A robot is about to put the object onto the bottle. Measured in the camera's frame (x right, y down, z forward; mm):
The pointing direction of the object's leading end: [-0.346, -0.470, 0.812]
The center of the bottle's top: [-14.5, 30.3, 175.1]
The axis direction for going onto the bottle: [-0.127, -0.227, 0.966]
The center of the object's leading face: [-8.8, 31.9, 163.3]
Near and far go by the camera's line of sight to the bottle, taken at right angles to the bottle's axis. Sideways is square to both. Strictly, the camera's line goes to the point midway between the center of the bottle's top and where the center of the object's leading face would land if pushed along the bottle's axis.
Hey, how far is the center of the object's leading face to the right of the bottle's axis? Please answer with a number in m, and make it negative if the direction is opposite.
+0.0043
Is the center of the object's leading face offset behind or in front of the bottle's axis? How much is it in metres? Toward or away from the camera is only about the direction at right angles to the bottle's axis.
In front, 0.0007 m
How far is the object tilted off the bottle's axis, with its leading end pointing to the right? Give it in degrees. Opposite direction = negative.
-11
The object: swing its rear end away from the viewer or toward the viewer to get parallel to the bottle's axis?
Toward
